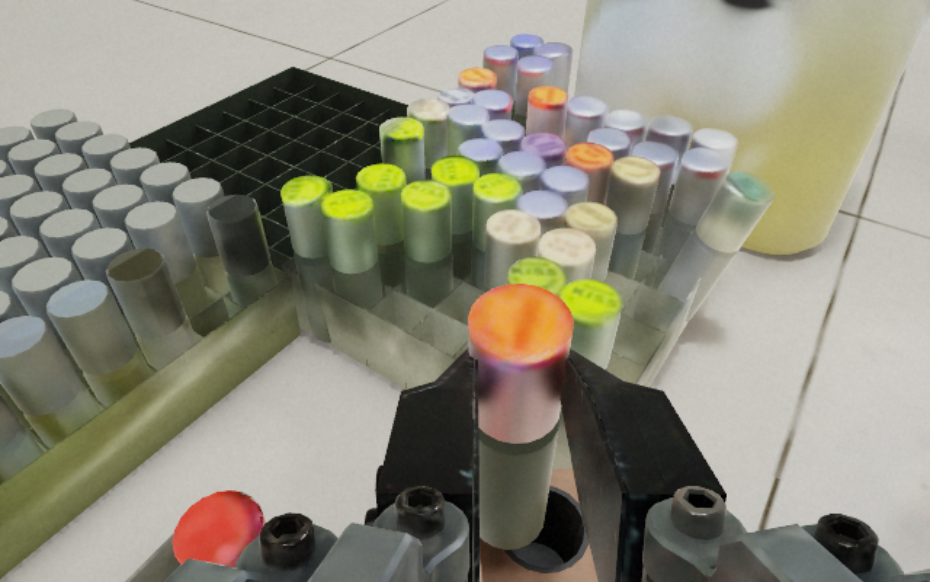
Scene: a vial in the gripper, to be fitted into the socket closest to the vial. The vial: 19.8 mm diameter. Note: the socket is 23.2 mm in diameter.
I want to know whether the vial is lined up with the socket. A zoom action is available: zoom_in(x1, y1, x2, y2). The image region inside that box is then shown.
zoom_in(360, 292, 650, 582)
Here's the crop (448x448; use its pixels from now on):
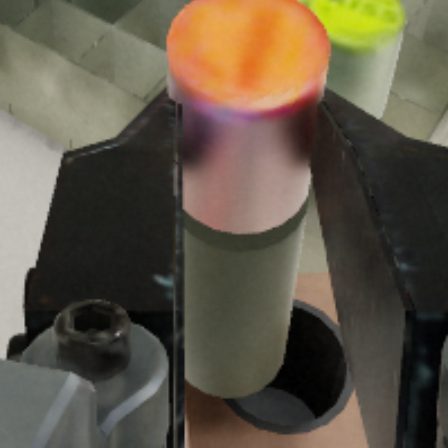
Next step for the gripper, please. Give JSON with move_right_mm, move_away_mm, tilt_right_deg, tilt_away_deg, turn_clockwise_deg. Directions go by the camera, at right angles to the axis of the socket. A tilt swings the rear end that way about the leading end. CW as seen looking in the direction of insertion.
{"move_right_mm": 10.0, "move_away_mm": 4.3, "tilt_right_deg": 1, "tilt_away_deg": 2, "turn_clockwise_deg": 0}
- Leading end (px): (227,346)
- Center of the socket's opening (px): (282,361)
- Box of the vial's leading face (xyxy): [172, 296, 282, 401]
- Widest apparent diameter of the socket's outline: 131 px
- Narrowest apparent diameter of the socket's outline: 117 px
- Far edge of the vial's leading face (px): (236,297)
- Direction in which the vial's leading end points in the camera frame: [0.01, 0.72, 0.69]
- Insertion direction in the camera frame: [-0.01, 0.74, 0.67]
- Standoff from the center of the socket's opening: 9.2 mm
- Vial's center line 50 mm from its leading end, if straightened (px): (247,166)
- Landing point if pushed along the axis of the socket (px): (224,372)
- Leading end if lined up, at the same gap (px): (287,335)
